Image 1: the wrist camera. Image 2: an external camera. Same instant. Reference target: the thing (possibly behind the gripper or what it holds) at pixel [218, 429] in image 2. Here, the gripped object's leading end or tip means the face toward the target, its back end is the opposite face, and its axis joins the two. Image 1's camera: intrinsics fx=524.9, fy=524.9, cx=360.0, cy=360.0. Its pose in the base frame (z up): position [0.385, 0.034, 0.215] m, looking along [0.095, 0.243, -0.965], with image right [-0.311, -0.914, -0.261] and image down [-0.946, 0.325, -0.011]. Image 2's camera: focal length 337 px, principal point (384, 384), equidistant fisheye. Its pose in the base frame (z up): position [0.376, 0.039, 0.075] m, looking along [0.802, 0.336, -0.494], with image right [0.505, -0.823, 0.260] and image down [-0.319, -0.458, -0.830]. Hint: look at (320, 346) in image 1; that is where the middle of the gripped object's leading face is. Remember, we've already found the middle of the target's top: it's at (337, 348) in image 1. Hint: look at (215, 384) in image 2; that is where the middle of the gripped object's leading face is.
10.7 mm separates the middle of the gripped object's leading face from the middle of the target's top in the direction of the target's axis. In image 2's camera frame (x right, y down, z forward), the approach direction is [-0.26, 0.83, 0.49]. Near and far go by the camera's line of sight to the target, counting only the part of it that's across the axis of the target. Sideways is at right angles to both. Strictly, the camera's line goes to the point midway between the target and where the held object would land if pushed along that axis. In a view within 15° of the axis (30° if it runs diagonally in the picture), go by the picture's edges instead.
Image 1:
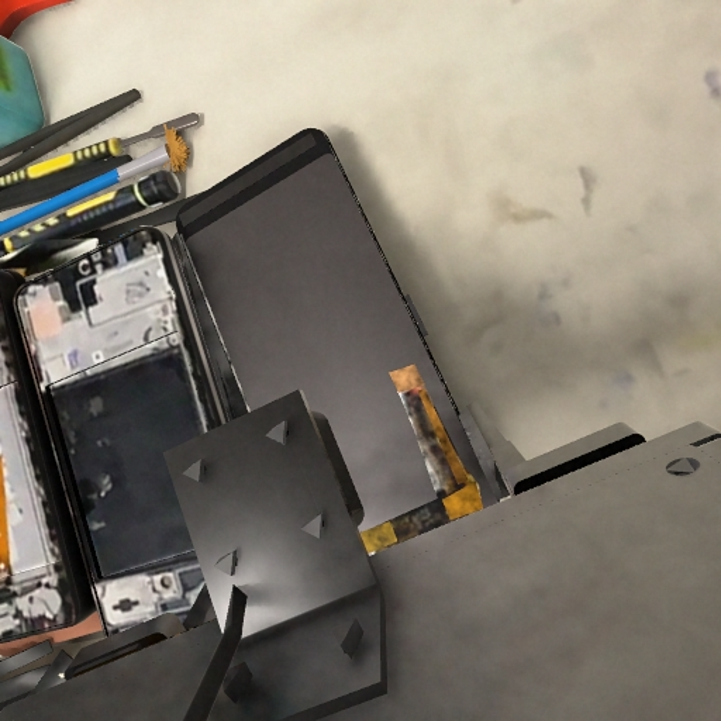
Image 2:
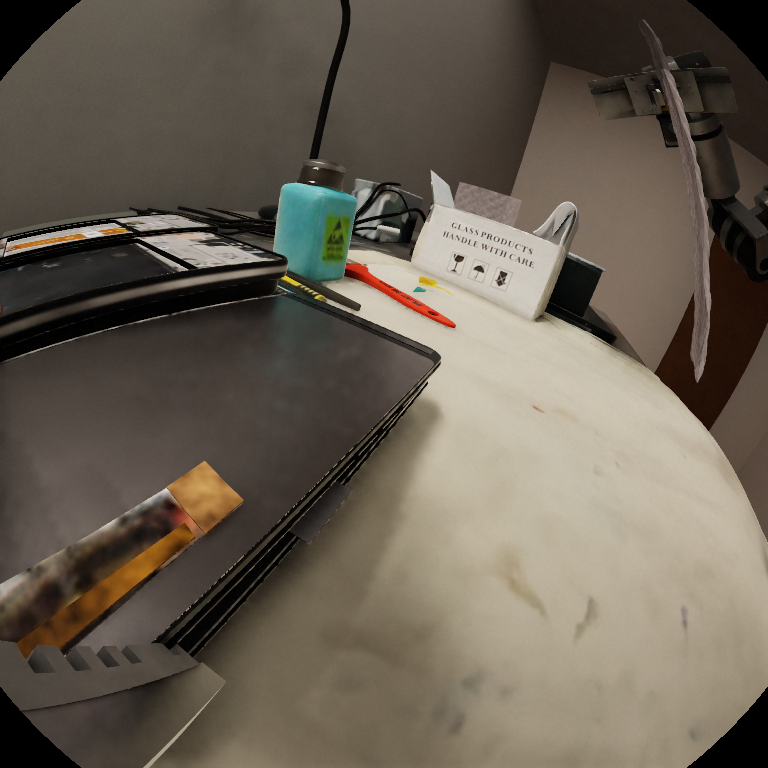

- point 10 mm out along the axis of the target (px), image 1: (329, 347)
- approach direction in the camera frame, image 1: [0.26, 0.01, 0.97]
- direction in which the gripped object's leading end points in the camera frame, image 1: [0.29, 0.09, 0.95]
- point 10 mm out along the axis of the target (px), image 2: (217, 395)
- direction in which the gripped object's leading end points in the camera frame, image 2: [-0.30, 0.85, 0.43]
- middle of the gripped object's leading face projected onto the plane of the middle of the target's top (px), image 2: (216, 420)
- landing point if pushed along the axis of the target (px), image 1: (329, 347)

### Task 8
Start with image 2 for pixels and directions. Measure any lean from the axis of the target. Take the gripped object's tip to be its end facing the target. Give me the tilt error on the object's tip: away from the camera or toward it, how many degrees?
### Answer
Toward the camera, 3°

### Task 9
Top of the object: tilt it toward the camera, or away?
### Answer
Toward

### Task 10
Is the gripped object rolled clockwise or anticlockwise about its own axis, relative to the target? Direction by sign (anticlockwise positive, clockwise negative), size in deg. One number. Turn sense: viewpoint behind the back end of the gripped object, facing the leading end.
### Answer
0

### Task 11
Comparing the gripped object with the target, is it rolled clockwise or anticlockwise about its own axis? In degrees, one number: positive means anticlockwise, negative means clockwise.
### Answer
0

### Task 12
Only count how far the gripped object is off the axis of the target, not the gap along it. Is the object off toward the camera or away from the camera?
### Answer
away from the camera

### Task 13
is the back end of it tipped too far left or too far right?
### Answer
right

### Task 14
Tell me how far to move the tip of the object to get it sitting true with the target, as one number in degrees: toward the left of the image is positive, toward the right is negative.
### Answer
-4°

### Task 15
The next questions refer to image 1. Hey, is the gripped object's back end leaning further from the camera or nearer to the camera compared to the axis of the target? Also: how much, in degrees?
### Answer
2 degrees further
